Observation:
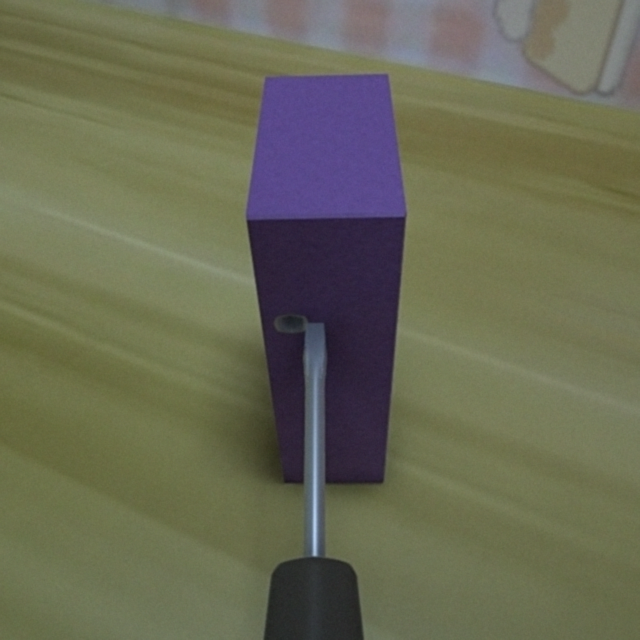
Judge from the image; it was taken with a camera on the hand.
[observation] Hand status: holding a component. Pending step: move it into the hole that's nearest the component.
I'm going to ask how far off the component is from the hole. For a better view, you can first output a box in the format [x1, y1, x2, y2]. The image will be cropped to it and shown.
[220, 270, 410, 460]
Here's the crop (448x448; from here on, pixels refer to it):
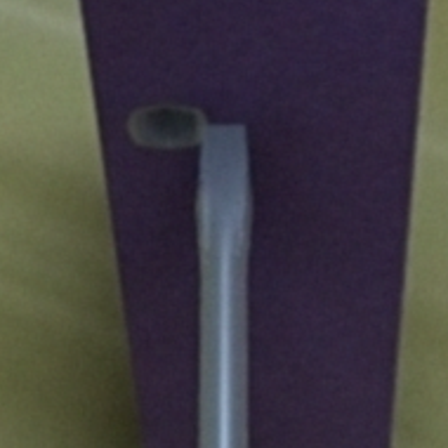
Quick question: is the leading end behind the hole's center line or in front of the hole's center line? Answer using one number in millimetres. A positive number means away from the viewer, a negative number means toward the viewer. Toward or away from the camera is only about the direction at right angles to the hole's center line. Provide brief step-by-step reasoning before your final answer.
Leading end at (224, 127), hole at (168, 127)
Gap along the axis ≈ 2.3 mm
Pushed straight in, it lands at (224, 106)
Its miss has a component of 22.4 px toward the viewer
Scale that way ≈ 8.15 px/mm
Offset = 22.4 / 8.15 = 2.7 mm
Final answer: -2.7
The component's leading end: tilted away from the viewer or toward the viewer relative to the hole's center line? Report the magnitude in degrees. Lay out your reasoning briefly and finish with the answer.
Leading end at (224, 127)
20 mm back along its center line: (223, 344)
If it were straight, that would be at (220, 329)
The difference has a component of 16.5 px away from the viewer
At about 7.84 px/mm, that's 16.5 / 7.84 = 2.1 mm
Its rear end leans asin(2.1 / 20) = 6° that way, so its leading end points toward the viewer
Final answer: toward, 6°
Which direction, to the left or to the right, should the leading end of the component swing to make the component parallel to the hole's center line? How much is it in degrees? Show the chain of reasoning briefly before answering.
Leading end at (224, 127)
20 mm back along its center line: (223, 344)
If it were straight, that would be at (220, 329)
The difference has a component of 4.1 px to the right
At about 13.59 px/mm, that's 4.1 / 13.59 = 0.3 mm
Its rear end leans asin(0.3 / 20) = 1° that way, so its leading end points to the left
Final answer: right, 1°
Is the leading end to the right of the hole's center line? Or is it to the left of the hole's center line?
right
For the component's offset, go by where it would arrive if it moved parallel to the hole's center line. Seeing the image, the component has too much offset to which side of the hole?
The right
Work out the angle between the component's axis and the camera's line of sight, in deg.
53°
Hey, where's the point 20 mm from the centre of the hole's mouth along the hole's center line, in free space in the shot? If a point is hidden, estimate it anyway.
(157, 322)
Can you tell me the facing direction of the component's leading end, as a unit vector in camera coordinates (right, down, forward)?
[0.00, -0.80, 0.60]
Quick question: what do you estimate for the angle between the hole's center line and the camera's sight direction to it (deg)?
47°
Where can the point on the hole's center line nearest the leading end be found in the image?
(167, 147)
